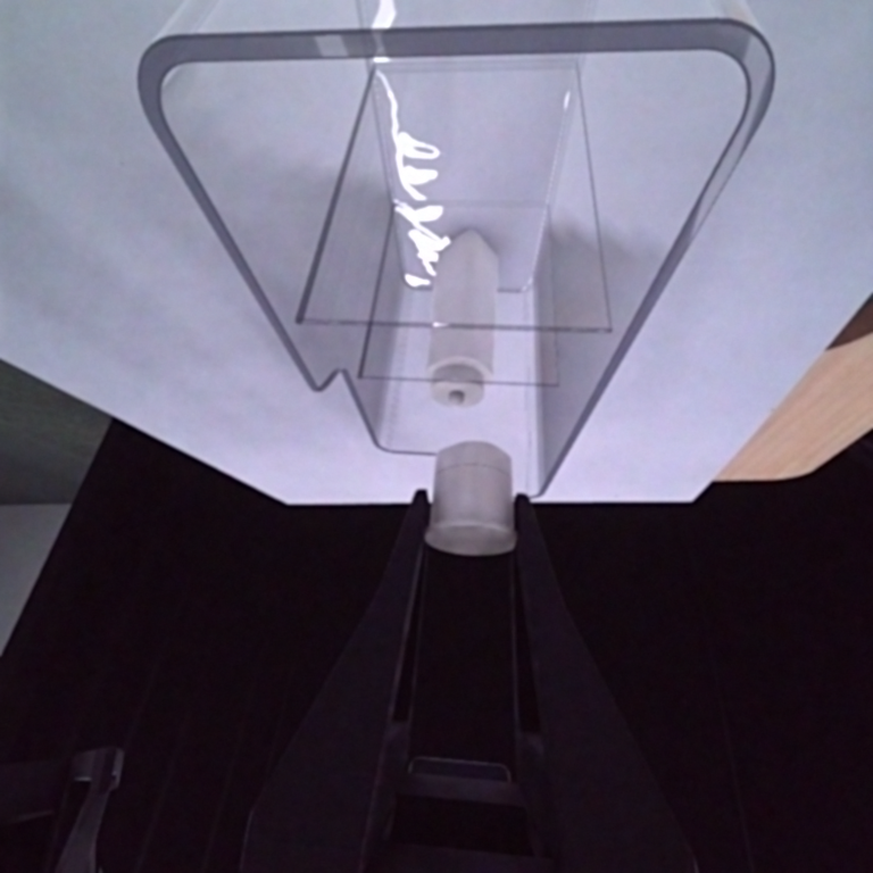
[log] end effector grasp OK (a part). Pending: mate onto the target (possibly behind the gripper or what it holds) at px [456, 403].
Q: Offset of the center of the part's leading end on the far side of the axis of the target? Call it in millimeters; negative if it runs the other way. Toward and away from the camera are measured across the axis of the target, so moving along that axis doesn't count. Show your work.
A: Leading end at (473, 460), target at (456, 403)
Gap along the axis ≈ 21.6 mm
Pushed straight on, it lands at (476, 401)
Its miss has a component of 3.0 px to the near side
Scale that way ≈ 1.48 px/mm
Offset = 3.0 / 1.48 = 2.0 mm
Final answer: -2.0
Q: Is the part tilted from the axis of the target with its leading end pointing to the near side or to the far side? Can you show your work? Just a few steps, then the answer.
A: Leading end at (473, 460)
20 mm back along its center line: (471, 520)
If it were straight, that would be at (470, 522)
The difference has a component of 1.9 px to the near side
At about 0.85 px/mm, that's 1.9 / 0.85 = 2.2 mm
Its back end leans asin(2.2 / 20) = 6° that way, so its leading end points to the far side
Final answer: Far side
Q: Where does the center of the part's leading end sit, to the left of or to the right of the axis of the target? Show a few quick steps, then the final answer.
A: Leading end at (473, 460), target at (456, 403)
Gap along the axis ≈ 21.6 mm
Pushed straight on, it lands at (476, 401)
Its miss has a component of 19.8 px right
Scale that way ≈ 2.93 px/mm
Offset = 19.8 / 2.93 = 6.8 mm
Final answer: Right
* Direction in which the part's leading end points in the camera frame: [0.07, -0.85, 0.53]
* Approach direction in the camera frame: [0.08, -0.90, 0.43]
